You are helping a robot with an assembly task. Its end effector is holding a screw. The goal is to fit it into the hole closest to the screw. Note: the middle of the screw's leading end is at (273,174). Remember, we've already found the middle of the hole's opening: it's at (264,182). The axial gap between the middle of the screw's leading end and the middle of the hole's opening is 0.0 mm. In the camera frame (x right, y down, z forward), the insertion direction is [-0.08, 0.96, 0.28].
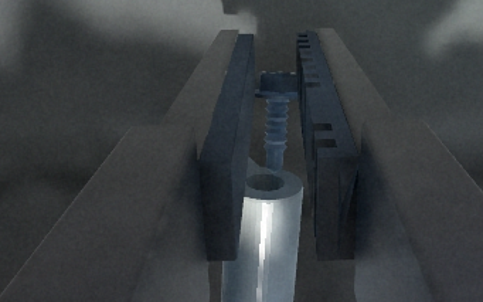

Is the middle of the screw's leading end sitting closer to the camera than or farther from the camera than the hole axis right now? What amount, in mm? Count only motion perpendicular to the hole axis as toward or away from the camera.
farther, 3.8 mm
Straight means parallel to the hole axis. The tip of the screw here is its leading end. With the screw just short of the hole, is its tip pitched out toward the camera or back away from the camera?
Out toward the camera
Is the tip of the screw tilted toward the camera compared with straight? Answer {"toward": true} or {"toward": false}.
{"toward": true}
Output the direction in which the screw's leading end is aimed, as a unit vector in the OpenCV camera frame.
[-0.06, 0.99, 0.13]
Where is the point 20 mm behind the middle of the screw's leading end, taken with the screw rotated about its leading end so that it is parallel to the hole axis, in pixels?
(280,78)
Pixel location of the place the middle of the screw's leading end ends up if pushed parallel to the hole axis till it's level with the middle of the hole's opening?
(273,174)
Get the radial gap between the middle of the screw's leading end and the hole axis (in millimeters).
4.1 mm
